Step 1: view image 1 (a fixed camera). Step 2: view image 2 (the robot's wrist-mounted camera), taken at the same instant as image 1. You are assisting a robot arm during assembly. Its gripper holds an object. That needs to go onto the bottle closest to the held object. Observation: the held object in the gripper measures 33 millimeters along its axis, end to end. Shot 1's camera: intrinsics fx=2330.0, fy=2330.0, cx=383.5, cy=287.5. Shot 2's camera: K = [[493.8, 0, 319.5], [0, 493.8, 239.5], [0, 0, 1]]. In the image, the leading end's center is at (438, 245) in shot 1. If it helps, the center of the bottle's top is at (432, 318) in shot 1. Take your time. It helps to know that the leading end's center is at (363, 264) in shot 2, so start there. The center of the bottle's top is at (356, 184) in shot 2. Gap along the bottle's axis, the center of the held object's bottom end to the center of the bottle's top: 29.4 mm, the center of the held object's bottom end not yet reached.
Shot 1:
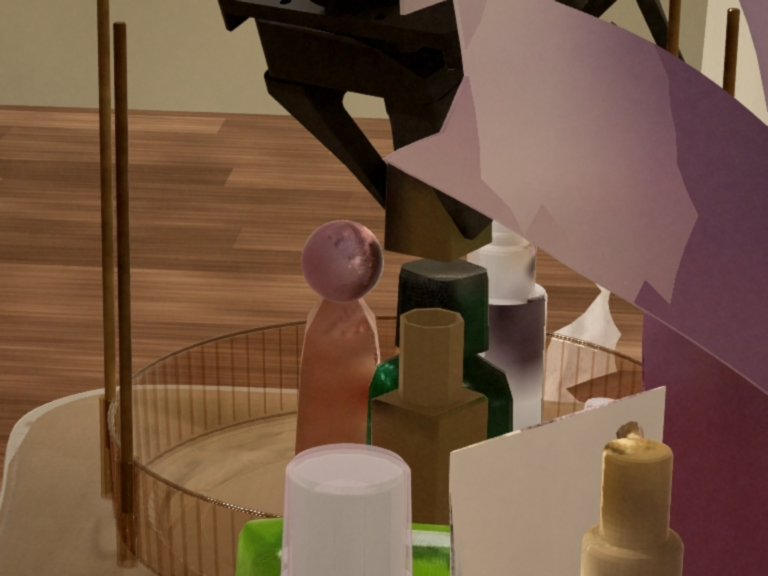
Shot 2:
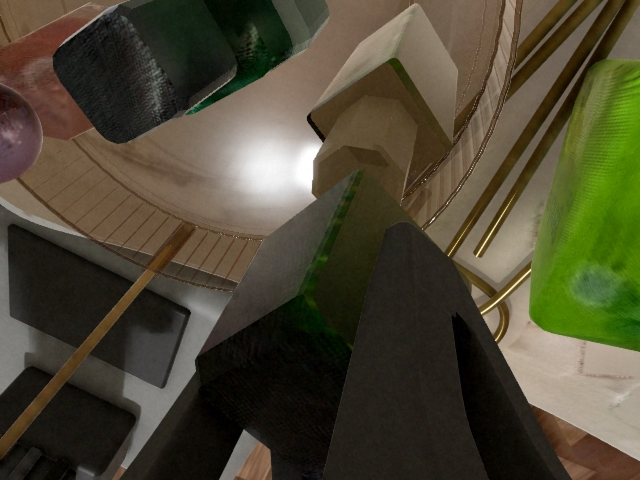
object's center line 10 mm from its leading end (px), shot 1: (438, 218)
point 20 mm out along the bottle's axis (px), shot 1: (433, 265)
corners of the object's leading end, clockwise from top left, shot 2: (258, 243), (362, 164), (476, 287), (364, 341)
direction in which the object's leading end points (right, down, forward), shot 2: [0.24, -0.58, 0.78]
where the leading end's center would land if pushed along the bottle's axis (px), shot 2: (386, 188)
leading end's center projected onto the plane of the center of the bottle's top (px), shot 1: (436, 324)
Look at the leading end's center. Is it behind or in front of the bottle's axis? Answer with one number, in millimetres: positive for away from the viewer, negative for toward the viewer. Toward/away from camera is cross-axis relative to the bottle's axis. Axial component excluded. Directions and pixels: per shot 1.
-7
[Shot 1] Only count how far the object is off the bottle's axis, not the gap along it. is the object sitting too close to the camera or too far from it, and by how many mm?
too close to the camera, 7 mm
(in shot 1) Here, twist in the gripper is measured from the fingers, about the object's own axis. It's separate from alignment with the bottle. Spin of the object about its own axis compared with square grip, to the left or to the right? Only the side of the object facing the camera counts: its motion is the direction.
right
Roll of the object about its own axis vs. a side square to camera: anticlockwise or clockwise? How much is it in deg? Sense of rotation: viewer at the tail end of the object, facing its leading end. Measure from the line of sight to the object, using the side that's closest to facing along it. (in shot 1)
32° clockwise
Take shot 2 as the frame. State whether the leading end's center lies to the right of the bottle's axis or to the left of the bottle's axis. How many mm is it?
7 mm right
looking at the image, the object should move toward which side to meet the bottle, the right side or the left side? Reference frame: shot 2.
the left side
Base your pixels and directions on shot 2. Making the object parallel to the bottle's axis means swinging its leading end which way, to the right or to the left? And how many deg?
1° right
